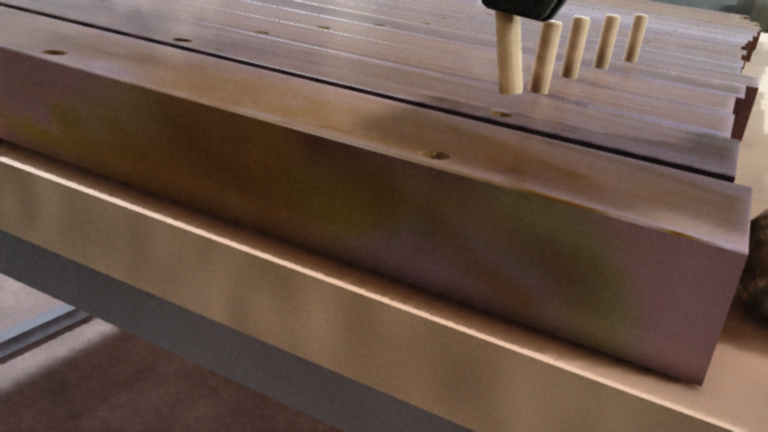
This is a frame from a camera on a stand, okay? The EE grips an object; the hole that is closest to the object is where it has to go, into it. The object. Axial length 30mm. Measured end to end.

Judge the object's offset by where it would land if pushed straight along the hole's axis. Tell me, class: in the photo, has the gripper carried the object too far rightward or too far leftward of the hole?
It has carried it too far rightward.
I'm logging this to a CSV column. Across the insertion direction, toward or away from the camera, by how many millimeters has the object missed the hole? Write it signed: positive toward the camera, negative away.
-4.5
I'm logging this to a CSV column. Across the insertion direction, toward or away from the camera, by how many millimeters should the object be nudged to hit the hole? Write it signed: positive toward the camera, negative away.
4.5
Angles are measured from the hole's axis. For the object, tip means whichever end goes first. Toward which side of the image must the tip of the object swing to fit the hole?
Left
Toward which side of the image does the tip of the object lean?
Right
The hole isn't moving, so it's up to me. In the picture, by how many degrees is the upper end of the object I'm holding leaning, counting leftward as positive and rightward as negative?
14°
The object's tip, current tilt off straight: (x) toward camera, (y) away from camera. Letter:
x
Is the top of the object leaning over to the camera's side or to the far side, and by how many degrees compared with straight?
To the far side, 9 degrees.
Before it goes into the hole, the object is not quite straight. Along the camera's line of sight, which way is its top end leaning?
Away from the camera
